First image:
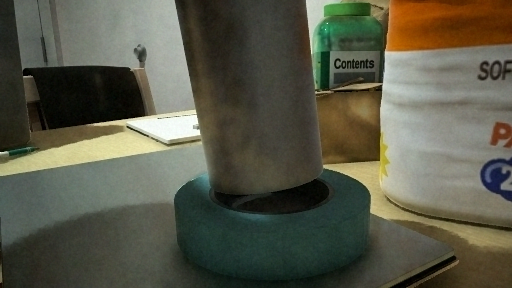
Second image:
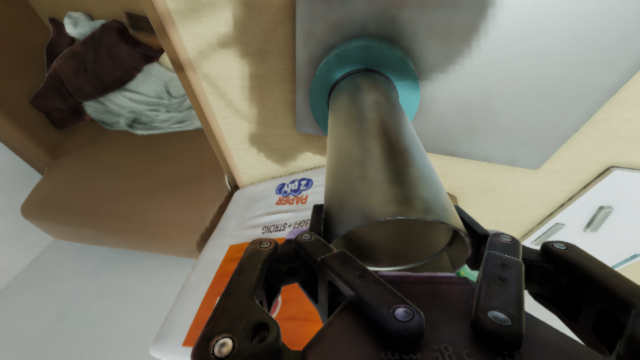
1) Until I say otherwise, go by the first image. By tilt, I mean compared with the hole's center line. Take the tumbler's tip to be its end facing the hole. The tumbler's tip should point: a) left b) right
a
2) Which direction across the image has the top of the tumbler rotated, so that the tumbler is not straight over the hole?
Left
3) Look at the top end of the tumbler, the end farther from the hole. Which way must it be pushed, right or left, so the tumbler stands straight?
Right
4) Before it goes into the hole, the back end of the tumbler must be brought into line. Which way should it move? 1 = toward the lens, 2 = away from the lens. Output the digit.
1
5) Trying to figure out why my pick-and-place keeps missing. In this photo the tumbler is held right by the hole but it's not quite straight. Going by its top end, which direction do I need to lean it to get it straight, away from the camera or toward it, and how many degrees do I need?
Toward the camera, 4°
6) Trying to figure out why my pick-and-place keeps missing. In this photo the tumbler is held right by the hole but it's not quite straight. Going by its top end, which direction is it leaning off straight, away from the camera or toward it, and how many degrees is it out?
Away from the camera, 4°
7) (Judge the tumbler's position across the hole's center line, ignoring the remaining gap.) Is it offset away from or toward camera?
Toward
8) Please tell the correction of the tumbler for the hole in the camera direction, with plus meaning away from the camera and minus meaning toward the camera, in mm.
+3 mm
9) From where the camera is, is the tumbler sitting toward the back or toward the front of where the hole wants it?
front
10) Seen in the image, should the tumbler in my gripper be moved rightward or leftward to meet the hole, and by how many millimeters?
Rightward, 3 mm
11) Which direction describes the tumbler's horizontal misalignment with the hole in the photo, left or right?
Left
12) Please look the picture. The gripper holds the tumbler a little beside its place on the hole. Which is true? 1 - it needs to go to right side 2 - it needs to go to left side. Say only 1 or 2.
1
